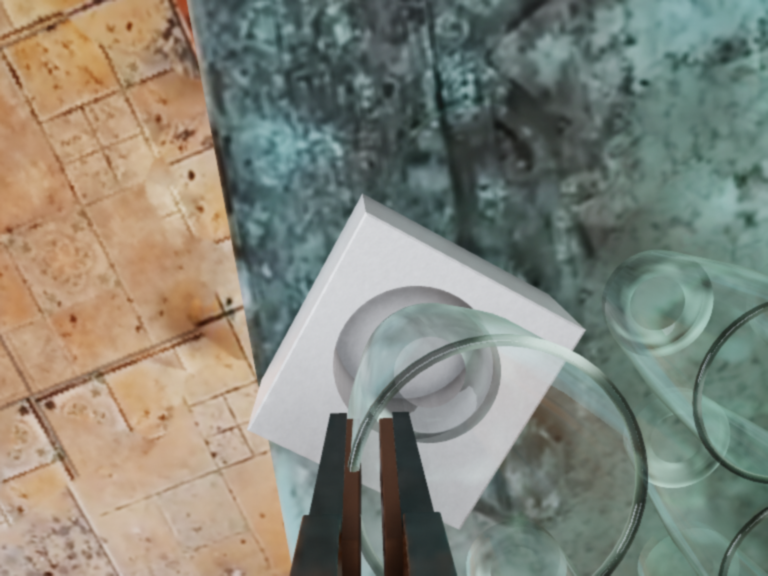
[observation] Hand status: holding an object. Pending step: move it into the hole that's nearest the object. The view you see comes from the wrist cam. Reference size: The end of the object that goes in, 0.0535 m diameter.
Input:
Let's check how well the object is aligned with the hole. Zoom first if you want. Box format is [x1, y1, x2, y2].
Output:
[210, 116, 670, 576]
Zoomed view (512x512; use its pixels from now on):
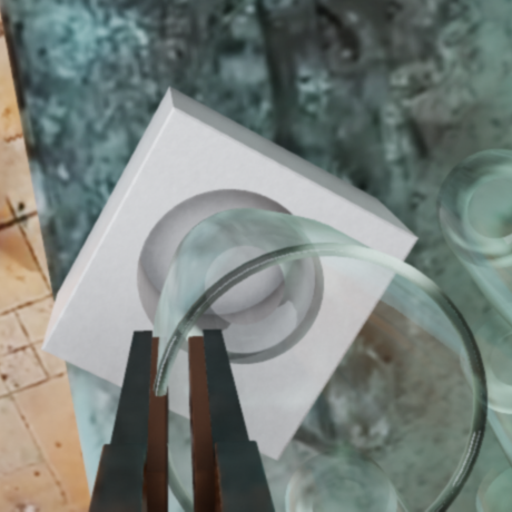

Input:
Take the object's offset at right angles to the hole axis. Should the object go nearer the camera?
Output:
No

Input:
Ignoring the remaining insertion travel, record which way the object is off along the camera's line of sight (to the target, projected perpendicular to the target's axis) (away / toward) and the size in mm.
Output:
Toward, 4.6 mm

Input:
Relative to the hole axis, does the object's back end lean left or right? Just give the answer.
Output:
right

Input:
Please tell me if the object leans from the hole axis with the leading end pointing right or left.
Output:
left

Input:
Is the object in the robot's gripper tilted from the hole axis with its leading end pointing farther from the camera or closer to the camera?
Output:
farther

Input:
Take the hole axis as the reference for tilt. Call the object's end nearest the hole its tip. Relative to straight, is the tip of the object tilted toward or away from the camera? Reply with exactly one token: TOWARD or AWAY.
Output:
AWAY

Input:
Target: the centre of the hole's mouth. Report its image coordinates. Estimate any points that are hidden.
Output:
(227, 276)

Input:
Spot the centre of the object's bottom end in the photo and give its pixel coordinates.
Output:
(242, 281)

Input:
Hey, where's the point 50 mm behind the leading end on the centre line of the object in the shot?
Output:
(270, 326)

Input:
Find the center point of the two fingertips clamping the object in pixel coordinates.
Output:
(178, 368)

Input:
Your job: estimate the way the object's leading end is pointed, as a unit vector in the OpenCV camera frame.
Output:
[-0.08, -0.11, 0.99]

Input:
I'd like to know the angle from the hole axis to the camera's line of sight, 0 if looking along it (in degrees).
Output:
21°

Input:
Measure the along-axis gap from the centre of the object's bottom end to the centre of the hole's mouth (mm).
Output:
19.1 mm

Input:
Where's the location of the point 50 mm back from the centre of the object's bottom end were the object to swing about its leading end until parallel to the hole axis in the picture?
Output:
(263, 352)

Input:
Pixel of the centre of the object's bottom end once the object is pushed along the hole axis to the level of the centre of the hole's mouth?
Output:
(235, 260)
